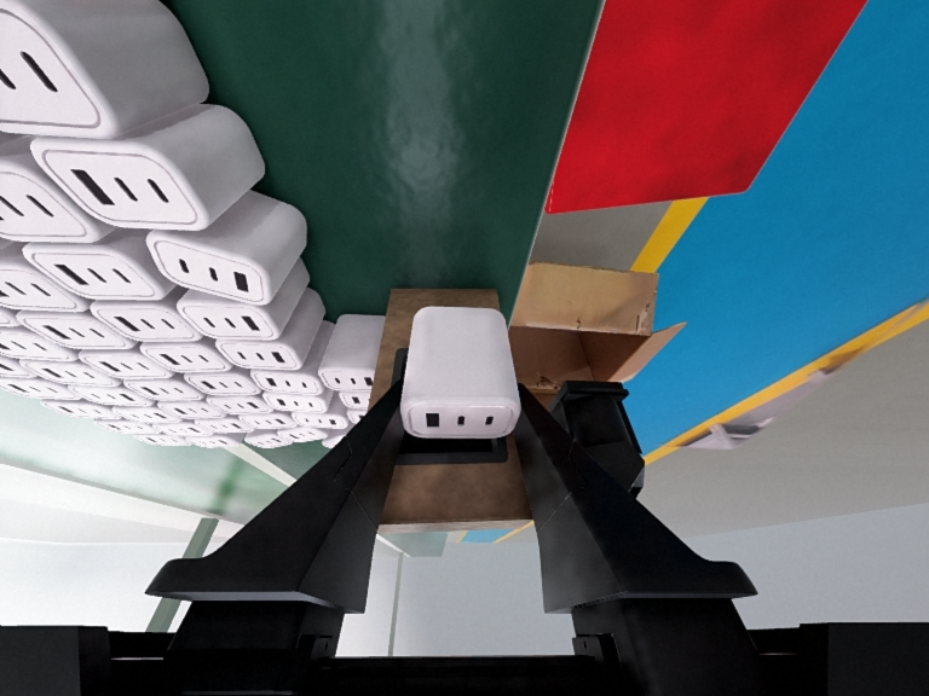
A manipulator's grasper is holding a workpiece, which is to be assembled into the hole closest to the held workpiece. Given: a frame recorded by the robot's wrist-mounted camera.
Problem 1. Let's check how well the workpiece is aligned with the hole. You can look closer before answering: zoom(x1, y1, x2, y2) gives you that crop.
zoom(310, 270, 560, 520)
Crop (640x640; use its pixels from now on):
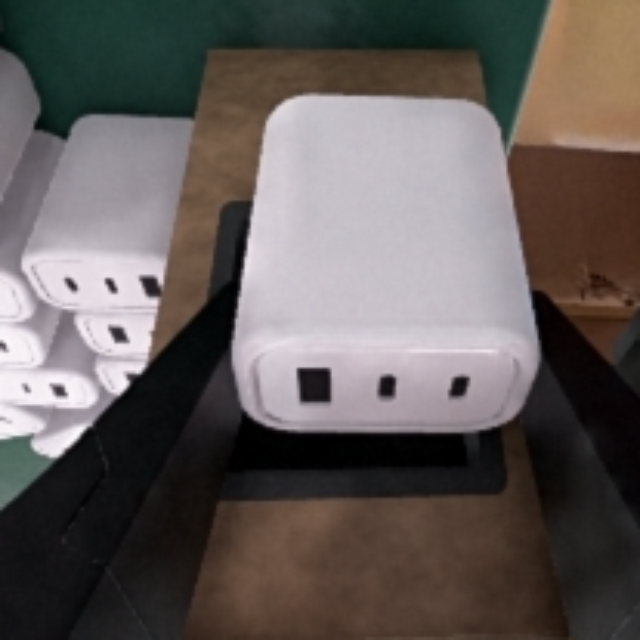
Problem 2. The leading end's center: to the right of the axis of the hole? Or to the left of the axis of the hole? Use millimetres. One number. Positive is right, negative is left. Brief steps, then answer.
Leading end at [380, 303], hole at [346, 328]
Gap along the axis ≈ 10.4 mm
Pushed straight in, it lands at [379, 330]
Its miss has a component of 32.6 px right
Scale that way ≈ 5.03 px/mm
Offset = 32.6 / 5.03 = 6.5 mm
=> 6.5
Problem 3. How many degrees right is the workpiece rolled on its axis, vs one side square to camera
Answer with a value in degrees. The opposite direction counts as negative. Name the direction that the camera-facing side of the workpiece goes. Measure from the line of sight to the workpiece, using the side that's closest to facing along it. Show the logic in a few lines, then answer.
Across its leading end, its midline runs from [283, 302] to [474, 305]
Square to the camera, that would run from [284, 296] to [475, 310]
So it's rolled about 4° right
=> 4
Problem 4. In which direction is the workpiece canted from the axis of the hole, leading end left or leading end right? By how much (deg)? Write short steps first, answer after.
Leading end at [380, 303]
20 mm back along its center line: [385, 234]
If it were straight, that would be at [382, 241]
The difference has a component of 3.1 px right
At about 6.0 px/mm, that's 3.1 / 6.0 = 0.5 mm
Its tail end leans asin(0.5 / 20) = 1° that way, so its leading end points left
=> 1 degree left
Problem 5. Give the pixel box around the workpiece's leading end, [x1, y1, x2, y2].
[270, 200, 490, 435]
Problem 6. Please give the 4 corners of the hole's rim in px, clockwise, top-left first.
[239, 218], [454, 217], [481, 465], [206, 471]
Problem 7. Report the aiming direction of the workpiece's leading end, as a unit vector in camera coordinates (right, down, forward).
[-0.06, 0.68, 0.73]
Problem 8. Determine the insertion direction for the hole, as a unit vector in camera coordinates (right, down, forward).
[-0.04, 0.63, 0.78]
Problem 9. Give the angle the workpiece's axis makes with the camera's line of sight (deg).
35
